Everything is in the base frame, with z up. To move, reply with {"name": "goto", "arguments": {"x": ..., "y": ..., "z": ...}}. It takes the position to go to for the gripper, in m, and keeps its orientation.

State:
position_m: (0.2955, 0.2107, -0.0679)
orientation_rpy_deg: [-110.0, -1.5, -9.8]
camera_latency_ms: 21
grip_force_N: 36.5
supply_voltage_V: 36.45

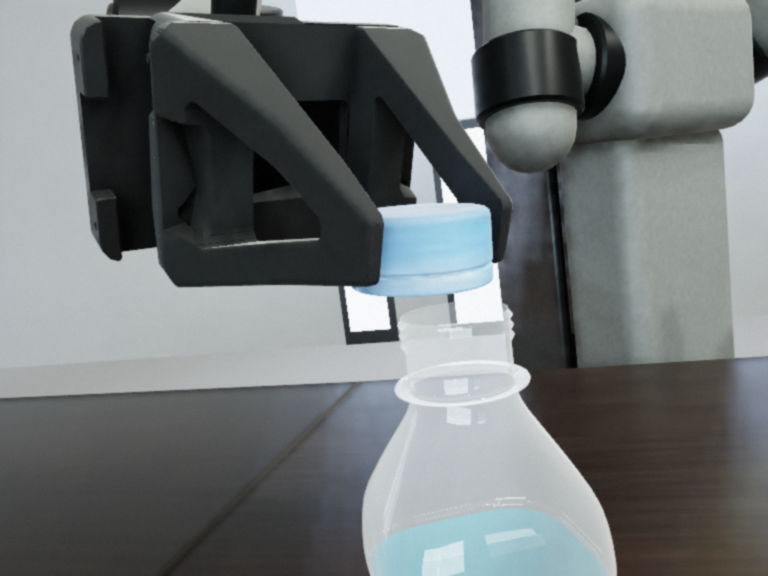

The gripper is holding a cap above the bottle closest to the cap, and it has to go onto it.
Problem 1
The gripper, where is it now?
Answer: (0.2955, 0.2107, -0.0679)
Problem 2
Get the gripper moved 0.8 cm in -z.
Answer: {"name": "goto", "arguments": {"x": 0.2955, "y": 0.2107, "z": -0.0759}}
